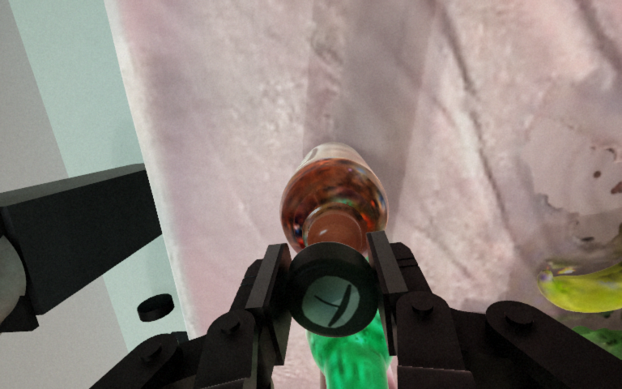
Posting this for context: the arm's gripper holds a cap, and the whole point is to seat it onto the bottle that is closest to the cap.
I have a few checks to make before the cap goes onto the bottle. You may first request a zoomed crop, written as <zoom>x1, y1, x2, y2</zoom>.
<zoom>260, 200, 410, 350</zoom>
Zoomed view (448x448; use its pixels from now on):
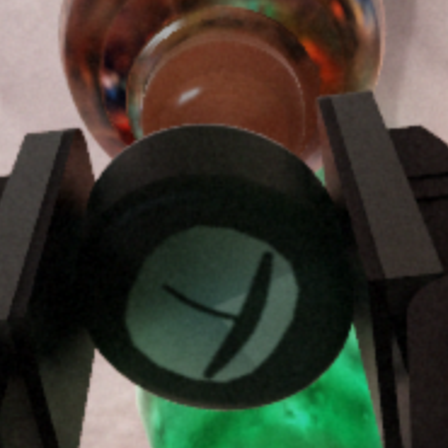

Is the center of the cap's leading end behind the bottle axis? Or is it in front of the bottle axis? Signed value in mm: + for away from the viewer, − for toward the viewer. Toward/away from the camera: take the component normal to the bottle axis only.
0

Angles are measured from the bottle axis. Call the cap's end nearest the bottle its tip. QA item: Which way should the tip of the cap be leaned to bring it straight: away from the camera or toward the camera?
The tip should be leaned 3° away from the camera.

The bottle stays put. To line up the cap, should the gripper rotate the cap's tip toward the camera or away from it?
Rotate the tip 3° away from the camera.

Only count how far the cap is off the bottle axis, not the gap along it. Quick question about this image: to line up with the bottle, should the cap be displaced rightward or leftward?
It should be displaced rightward.

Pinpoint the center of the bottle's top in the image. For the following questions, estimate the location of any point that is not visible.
x=223, y=135

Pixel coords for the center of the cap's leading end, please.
x=210, y=226

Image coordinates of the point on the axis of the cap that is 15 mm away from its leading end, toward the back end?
x=209, y=302

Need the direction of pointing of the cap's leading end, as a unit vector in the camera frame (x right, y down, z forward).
[0.07, -0.29, 0.95]

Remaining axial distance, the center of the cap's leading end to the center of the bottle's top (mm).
27 mm

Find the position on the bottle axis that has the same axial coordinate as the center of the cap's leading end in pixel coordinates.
x=228, y=222

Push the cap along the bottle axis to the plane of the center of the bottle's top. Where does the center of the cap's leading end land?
x=209, y=138

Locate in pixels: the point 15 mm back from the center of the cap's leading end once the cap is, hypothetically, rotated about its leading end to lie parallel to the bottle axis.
x=211, y=295
